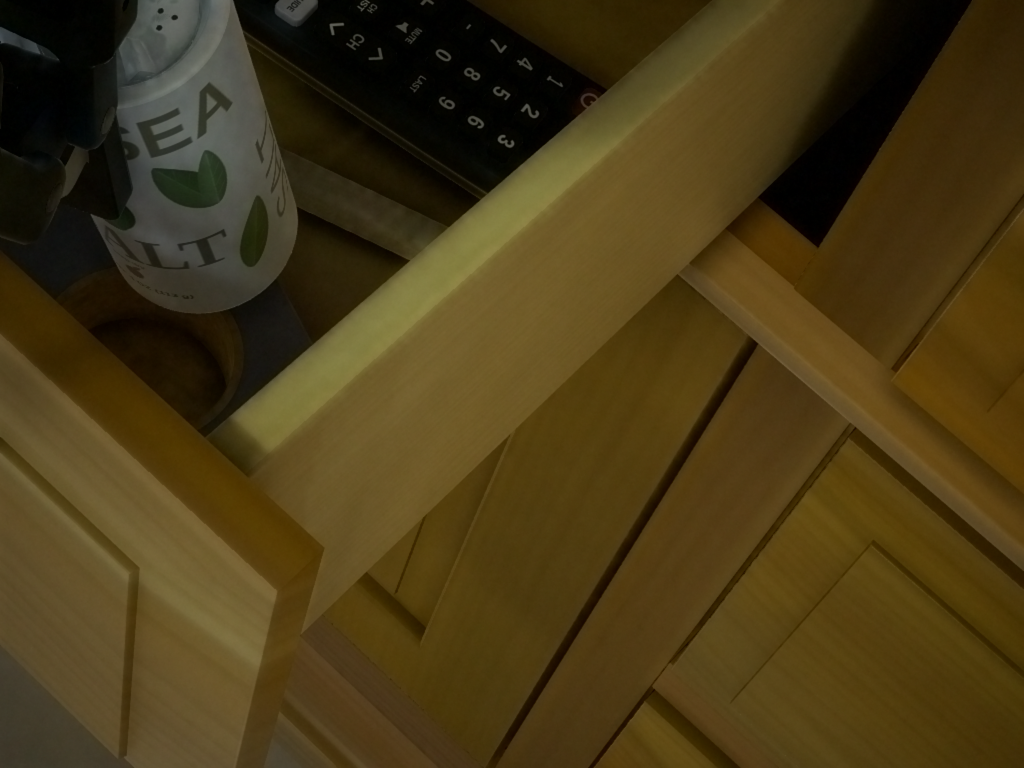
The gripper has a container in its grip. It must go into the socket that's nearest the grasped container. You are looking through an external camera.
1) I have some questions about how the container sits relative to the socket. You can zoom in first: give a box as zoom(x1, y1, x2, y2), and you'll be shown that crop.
zoom(0, 0, 610, 610)
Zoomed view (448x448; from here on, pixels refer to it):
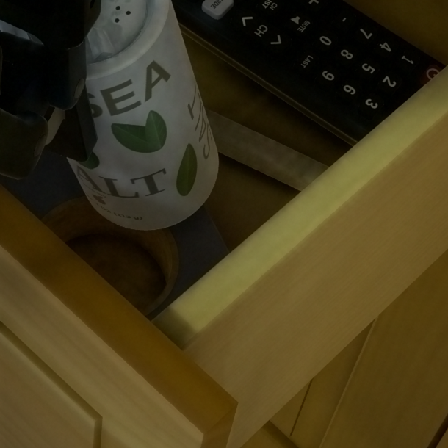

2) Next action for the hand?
Tilt the container's upper end 13° right and 8° away from the camera, pivoting on its leading end. Shift the container 0.0115 m left and 0.0181 m towards the camera. Then guide it straight in.

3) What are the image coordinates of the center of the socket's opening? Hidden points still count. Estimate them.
(103,258)

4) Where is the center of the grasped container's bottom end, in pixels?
(151,169)

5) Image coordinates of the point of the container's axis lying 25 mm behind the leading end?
(135,130)

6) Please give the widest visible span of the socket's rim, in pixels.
139

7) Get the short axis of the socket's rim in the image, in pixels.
119

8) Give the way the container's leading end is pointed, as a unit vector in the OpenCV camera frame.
[0.03, 0.36, 0.93]

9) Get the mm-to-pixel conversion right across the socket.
3.4

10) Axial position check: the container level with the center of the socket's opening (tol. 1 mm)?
No

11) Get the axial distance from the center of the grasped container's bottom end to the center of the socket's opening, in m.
0.0238

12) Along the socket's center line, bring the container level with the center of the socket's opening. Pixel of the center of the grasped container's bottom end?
(146,211)

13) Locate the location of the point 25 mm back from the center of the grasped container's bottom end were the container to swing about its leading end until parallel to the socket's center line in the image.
(156,121)

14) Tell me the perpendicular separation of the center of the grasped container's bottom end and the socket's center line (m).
0.0214
